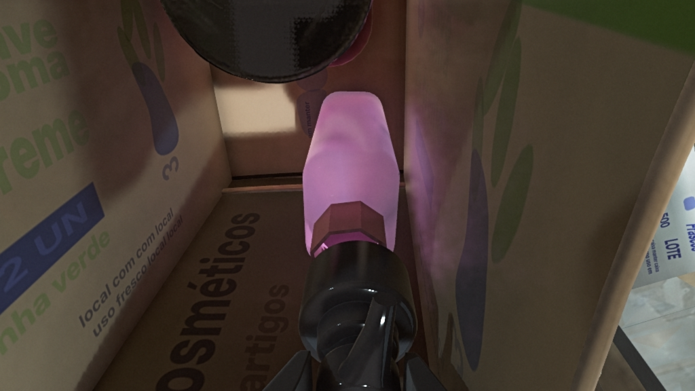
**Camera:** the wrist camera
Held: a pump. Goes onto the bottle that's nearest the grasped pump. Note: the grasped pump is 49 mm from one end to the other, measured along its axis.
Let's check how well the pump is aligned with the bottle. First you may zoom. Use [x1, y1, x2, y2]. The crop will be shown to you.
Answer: [240, 111, 520, 391]
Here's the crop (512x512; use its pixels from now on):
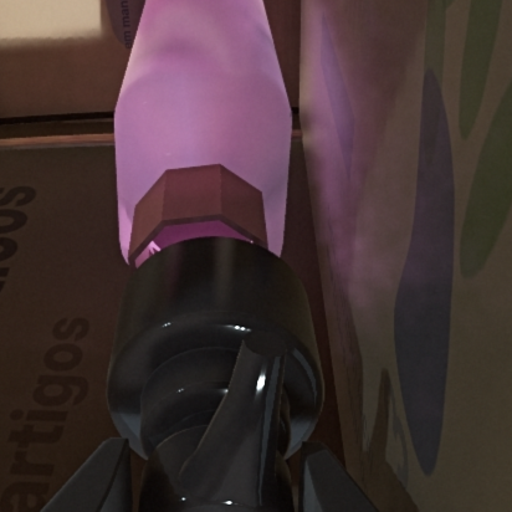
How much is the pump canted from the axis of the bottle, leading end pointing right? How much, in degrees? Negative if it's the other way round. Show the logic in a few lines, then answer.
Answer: Leading end at (214, 317)
30 mm back along its center line: (215, 441)
If it were straight, that would be at (216, 449)
The difference has a component of 1.0 px left
At about 6.62 px/mm, that's 1.0 / 6.62 = 0.2 mm
Its tail end leans asin(0.2 / 30) = 0° that way
Answer: 0
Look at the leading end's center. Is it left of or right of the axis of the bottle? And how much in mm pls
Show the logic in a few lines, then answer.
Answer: Leading end at (214, 317), bottle at (200, 275)
Gap along the axis ≈ 12.0 mm
Pushed straight on, it lands at (213, 277)
Its miss has a component of 12.7 px right
Scale that way ≈ 5.04 px/mm
Offset = 12.7 / 5.04 = 2.5 mm
Answer: 2.5 mm right
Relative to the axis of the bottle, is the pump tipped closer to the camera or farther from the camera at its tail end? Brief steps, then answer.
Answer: Leading end at (214, 317)
30 mm back along its center line: (215, 441)
If it were straight, that would be at (216, 449)
The difference has a component of 8.4 px closer to the camera
At about 4.59 px/mm, that's 8.4 / 4.59 = 1.8 mm
Its tail end leans asin(1.8 / 30) = 3° that way, so its leading end points farther from the camera
Answer: Closer
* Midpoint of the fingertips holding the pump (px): (214, 475)
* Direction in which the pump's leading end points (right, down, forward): [0.01, -0.43, 0.90]
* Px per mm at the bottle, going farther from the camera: 4.0
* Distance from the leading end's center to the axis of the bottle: 2.6 mm
